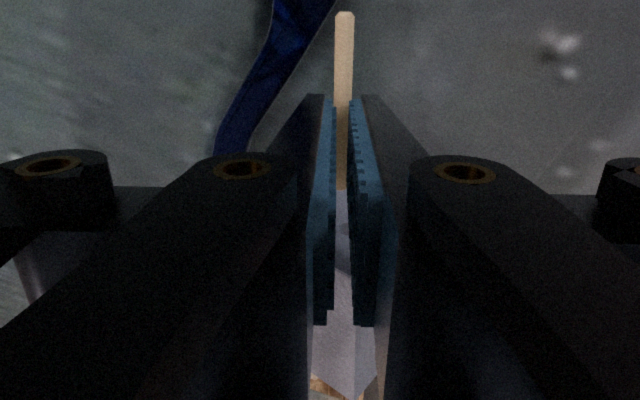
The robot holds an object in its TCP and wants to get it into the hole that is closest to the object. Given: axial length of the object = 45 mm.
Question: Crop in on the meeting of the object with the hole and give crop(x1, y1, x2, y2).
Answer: crop(180, 30, 410, 260)
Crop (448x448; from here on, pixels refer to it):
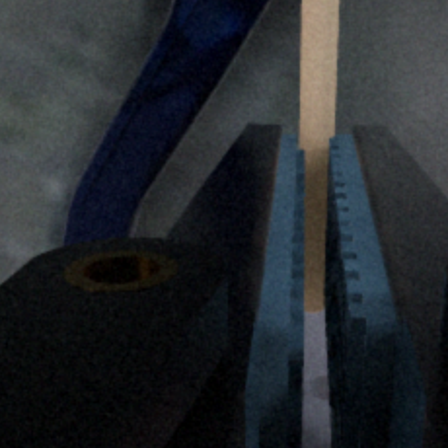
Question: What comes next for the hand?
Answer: Tilt the object's rear end 5° toward the viewer, pivoting on its leading end. Shift the object 3 mm to the right. Then guide it straight in.
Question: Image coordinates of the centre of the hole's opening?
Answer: (330, 387)
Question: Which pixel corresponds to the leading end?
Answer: (312, 309)
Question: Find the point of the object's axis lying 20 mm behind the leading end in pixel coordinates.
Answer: (316, 170)
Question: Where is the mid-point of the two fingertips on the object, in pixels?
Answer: (314, 218)
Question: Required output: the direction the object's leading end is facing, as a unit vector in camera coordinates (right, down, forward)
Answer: [0.00, 0.90, 0.44]
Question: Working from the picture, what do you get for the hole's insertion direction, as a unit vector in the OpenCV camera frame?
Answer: [0.03, 0.86, 0.51]
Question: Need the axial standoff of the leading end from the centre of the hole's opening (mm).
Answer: 14
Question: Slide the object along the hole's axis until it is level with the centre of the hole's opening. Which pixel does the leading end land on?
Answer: (312, 387)
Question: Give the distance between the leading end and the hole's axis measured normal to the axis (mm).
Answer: 3
